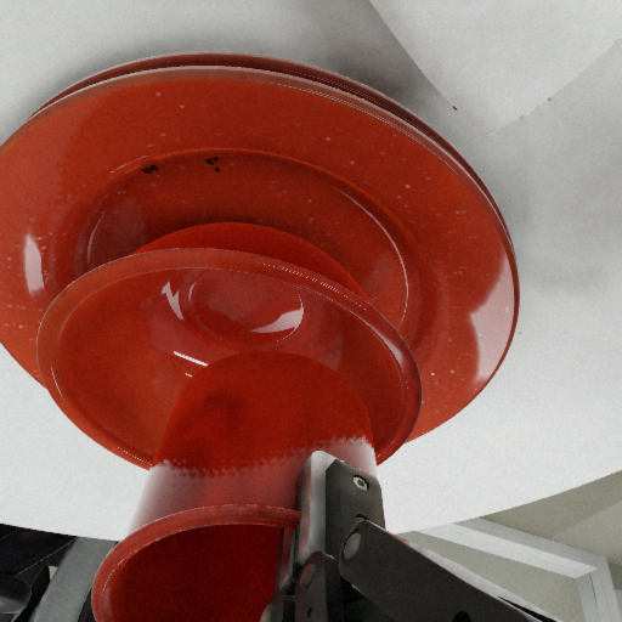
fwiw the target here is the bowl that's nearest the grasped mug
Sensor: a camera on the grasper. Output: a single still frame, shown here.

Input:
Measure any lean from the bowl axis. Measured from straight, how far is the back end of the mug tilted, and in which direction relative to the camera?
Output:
14.3°, toward the camera

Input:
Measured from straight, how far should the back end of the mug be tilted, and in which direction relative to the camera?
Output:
14.3°, away from the camera

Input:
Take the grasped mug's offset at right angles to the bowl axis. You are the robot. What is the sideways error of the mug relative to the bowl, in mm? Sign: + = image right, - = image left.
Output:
+19.7 mm

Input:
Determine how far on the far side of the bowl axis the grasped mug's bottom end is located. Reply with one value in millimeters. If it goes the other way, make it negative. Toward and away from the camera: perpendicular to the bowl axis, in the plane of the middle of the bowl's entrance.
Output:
-13.5

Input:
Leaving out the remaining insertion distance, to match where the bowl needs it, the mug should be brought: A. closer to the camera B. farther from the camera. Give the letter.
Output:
B

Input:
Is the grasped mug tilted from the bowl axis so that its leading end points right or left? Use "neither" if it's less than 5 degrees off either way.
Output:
neither
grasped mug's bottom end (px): (270, 427)
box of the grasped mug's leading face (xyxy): [173, 348, 367, 495]
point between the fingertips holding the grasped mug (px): (329, 476)
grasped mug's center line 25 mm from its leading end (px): (266, 474)
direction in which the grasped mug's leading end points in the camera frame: [0.01, -0.53, 0.85]
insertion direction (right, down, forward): [0.07, -0.71, 0.70]
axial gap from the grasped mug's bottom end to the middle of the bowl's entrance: 20.0 mm
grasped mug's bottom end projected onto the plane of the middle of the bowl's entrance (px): (276, 387)
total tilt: 14.3 degrees
